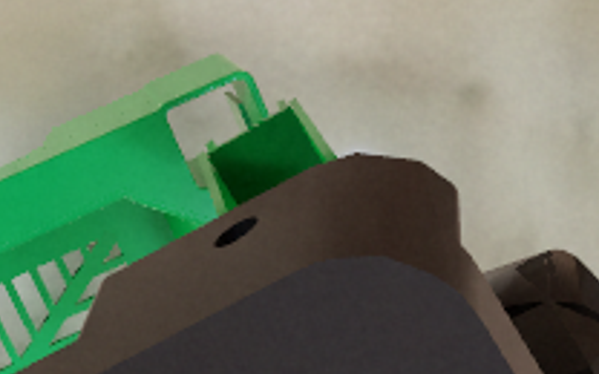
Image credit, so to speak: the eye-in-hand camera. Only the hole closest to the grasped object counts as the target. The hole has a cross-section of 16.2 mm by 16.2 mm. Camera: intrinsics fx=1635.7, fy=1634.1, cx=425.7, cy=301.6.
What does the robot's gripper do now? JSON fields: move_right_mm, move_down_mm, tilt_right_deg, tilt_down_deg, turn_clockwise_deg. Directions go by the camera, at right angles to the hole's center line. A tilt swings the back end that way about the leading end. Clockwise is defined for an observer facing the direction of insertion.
{"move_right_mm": -5.0, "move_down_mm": -1.6, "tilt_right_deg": 4, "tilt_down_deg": -2, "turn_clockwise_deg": 7}

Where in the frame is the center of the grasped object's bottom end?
x=266, y=158

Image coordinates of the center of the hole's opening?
x=222, y=134

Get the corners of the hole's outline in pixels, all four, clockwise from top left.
x=163, y=112, x=244, y=76, x=278, y=155, x=199, y=191

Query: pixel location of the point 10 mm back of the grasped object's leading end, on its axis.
x=273, y=172

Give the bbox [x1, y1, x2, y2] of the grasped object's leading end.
[205, 98, 326, 217]

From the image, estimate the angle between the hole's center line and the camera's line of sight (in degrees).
14°

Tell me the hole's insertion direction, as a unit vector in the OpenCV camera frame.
[-0.28, -0.27, 0.92]

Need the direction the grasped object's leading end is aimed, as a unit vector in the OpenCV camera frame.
[-0.21, -0.31, 0.93]

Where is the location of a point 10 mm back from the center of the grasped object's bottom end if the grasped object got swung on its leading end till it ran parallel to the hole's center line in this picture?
x=277, y=169

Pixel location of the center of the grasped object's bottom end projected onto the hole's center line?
x=238, y=151

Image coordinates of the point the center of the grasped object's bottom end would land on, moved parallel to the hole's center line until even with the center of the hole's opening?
x=249, y=141
